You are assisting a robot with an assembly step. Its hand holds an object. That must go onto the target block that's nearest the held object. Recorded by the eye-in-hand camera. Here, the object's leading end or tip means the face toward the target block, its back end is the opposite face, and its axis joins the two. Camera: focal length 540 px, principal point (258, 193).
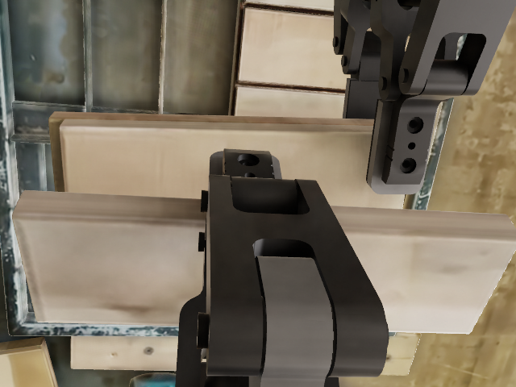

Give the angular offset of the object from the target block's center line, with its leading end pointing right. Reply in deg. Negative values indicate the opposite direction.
8
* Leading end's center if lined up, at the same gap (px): (261, 246)
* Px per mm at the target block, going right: 2.4
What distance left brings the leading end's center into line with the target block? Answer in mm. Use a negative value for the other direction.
1.1
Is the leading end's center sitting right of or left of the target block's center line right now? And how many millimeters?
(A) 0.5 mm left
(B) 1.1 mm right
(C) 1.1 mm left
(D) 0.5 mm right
B
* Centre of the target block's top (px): (243, 183)
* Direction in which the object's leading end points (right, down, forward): [-0.04, -0.62, 0.78]
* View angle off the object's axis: 45°
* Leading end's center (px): (267, 255)
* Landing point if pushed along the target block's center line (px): (247, 190)
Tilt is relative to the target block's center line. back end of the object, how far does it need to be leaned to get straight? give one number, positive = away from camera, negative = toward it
-14°
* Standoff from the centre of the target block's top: 56.1 mm
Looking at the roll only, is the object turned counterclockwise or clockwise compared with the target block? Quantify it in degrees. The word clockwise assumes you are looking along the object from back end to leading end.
1° clockwise
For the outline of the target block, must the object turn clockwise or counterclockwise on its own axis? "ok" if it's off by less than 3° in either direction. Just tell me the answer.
ok
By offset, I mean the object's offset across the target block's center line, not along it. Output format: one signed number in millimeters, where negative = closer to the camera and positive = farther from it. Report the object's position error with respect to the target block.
3.8
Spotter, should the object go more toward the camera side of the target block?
Yes
